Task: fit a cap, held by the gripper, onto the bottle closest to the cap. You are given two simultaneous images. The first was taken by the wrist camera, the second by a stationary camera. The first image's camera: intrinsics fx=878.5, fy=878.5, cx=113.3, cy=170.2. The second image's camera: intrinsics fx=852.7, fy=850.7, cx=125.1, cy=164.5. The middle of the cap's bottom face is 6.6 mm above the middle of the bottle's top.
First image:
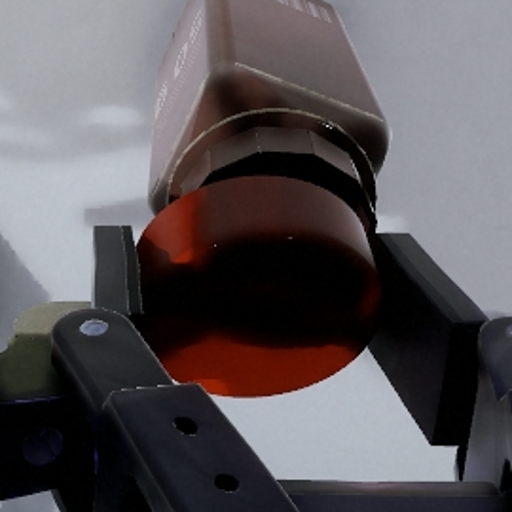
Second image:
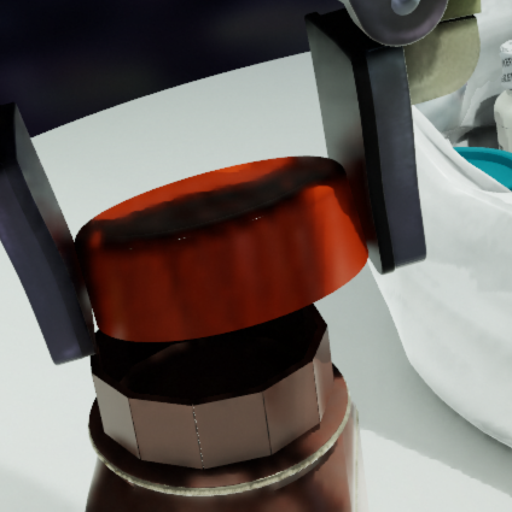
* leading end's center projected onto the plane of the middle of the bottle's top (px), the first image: (246, 246)
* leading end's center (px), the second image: (229, 282)
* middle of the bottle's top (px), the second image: (204, 332)
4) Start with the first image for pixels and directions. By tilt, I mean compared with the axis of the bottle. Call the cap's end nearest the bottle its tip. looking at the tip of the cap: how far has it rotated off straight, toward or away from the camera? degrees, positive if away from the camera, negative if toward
-10°
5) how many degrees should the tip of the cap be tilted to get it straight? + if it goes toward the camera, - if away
-10°
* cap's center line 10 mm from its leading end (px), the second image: (212, 223)
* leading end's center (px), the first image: (248, 265)
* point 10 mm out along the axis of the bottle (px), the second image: (194, 275)
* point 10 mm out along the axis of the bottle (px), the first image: (280, 268)
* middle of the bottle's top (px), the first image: (276, 238)
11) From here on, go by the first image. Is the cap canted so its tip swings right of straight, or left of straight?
Left
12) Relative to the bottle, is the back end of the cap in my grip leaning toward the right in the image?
Yes
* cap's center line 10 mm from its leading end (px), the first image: (256, 305)
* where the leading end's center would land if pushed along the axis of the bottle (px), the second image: (234, 318)
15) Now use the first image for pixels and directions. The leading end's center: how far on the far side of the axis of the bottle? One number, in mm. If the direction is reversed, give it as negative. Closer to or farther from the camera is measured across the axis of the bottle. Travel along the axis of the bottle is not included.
1.0
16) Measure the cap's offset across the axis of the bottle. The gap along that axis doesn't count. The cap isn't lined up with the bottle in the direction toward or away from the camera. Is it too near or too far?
Too far
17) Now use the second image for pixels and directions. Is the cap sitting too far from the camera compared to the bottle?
Yes
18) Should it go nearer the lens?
Yes
